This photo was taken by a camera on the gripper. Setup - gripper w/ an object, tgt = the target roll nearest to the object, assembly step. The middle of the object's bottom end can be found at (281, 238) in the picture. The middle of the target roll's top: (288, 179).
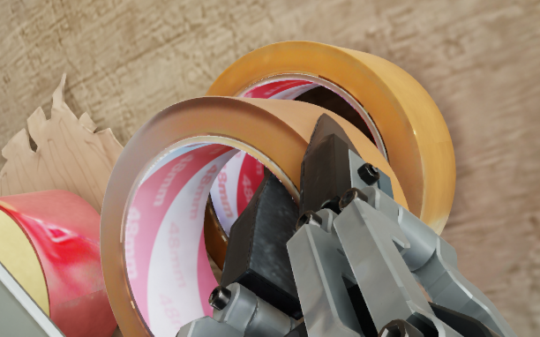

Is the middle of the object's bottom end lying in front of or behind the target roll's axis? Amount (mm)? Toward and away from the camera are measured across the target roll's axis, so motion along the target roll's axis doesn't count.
Behind, 8 mm
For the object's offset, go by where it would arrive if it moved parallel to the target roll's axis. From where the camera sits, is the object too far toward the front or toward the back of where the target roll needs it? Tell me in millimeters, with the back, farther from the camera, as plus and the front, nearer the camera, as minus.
+8 mm
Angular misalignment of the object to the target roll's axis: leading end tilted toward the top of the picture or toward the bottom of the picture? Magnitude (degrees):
Down, 1°
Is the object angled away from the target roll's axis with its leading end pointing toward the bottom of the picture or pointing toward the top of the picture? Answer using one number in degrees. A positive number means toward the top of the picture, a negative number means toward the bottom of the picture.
-1
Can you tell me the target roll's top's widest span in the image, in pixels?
275 px
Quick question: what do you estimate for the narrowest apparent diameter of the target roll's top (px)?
237 px
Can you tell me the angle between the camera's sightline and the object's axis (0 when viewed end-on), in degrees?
34°
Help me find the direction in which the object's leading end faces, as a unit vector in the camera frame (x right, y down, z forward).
[0.54, -0.06, 0.84]
